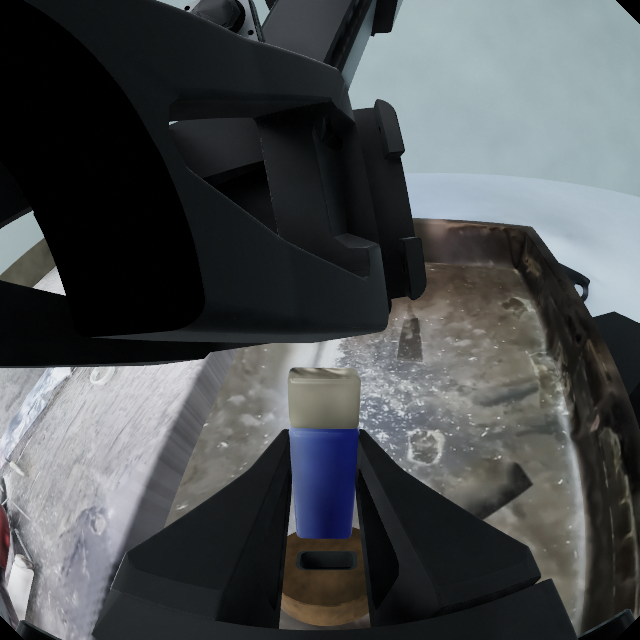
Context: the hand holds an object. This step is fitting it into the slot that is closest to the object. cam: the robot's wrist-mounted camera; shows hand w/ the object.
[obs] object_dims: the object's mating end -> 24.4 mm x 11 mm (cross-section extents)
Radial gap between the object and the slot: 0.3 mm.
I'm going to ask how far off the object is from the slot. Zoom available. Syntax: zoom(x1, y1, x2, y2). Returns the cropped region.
zoom(150, 340, 450, 640)
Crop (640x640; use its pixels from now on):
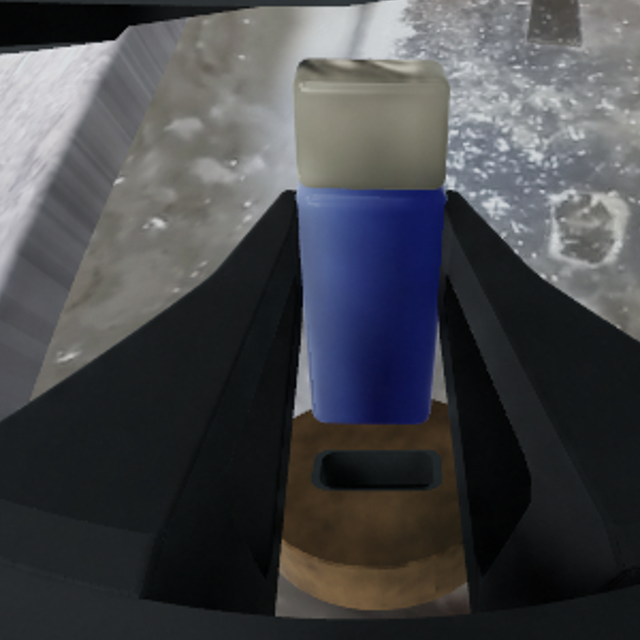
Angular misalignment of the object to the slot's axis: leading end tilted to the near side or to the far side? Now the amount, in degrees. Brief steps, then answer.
Leading end at [370, 410]
50 mm back along its center line: [375, 229]
If it were straight, that would be at [352, 208]
The difference has a component of 19.3 px to the near side
At about 2.48 px/mm, that's 19.3 / 2.48 = 7.8 mm
Its rear end leans asin(7.8 / 50) = 9° that way, so its leading end points to the far side
Final answer: 9° to the far side
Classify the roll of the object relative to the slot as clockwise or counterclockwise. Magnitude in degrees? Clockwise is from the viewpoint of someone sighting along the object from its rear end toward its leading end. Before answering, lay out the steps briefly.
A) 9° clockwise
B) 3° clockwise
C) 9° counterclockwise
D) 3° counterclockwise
Across its leading end, its midline runs from [315, 408] to [426, 410]
Matched to the slot, that would run from [315, 406] to [426, 412]
So it's rolled about 3° counterclockwise
Final answer: D
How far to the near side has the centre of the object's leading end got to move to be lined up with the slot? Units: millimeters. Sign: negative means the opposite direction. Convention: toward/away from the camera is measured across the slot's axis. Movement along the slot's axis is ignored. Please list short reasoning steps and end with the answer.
Leading end at [370, 410], slot at [376, 470]
Gap along the axis ≈ 17.2 mm
Pushed straight in, it lands at [376, 460]
Its miss has a component of 9.3 px to the far side
Scale that way ≈ 3.05 px/mm
Offset = 9.3 / 3.05 = 3.0 mm
Final answer: 3.0
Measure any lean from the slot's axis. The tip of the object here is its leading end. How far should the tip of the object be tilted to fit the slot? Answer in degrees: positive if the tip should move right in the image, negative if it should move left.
+4°
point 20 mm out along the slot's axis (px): [370, 410]
